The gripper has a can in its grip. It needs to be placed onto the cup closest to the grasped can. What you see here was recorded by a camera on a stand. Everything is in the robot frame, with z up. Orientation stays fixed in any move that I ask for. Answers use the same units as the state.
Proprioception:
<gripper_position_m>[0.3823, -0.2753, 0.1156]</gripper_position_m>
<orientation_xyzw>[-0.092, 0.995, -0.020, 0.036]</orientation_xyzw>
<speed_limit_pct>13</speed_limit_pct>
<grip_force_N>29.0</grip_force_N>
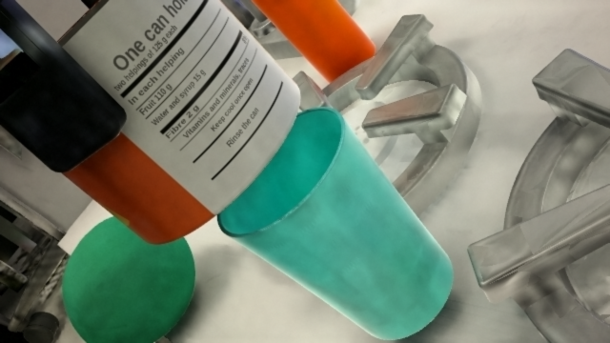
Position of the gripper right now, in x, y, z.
[0.3823, -0.2753, 0.1156]
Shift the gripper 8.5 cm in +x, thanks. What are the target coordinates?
[0.4673, -0.2753, 0.1156]
